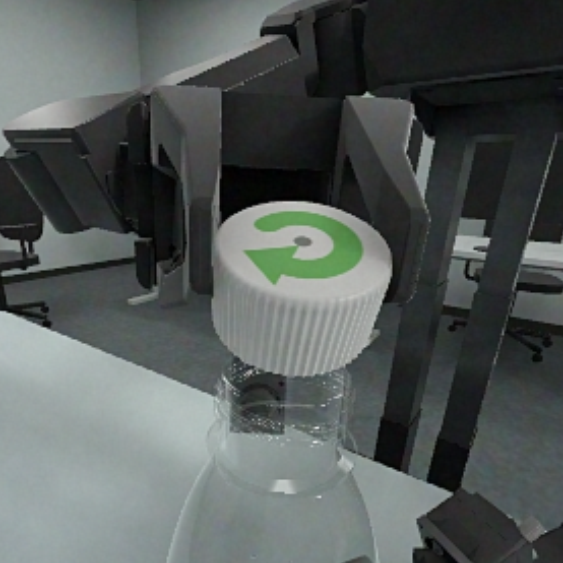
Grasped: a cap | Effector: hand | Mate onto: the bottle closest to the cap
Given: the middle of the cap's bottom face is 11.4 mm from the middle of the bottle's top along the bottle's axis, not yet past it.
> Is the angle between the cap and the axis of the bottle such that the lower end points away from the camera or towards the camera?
Away

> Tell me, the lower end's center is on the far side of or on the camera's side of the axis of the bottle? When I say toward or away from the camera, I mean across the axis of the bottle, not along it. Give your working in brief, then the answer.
Lower end at x=290, y=314, bottle at x=285, y=371
Gap along the axis ≈ 11.4 mm
Pushed straight on, it lands at x=287, y=365
Its miss has a component of 6.7 px away from the camera
Scale that way ≈ 2.08 px/mm
Offset = 6.7 / 2.08 = 3.2 mm
Answer: Far side

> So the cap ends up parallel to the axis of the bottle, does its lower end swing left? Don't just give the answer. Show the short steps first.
Lower end at x=290, y=314
10 mm back along its center line: x=297, y=274
If it were straight, that would be at x=294, y=264
The difference has a component of 3.5 px right
At about 5.36 px/mm, that's 3.5 / 5.36 = 0.7 mm
Its top leans asin(0.7 / 10) = 4° that way, so its lower end points left
Answer: No

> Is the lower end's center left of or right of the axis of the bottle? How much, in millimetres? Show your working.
Lower end at x=290, y=314, bottle at x=285, y=371
Gap along the axis ≈ 11.4 mm
Pushed straight on, it lands at x=287, y=365
Its miss has a component of 1.4 px right
Scale that way ≈ 4.81 px/mm
Offset = 1.4 / 4.81 = 0.3 mm
Answer: 0.3 mm right

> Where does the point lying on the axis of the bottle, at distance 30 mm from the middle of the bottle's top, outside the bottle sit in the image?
x=295, y=219

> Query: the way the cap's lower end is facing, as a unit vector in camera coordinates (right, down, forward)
[-0.04, 0.68, 0.73]
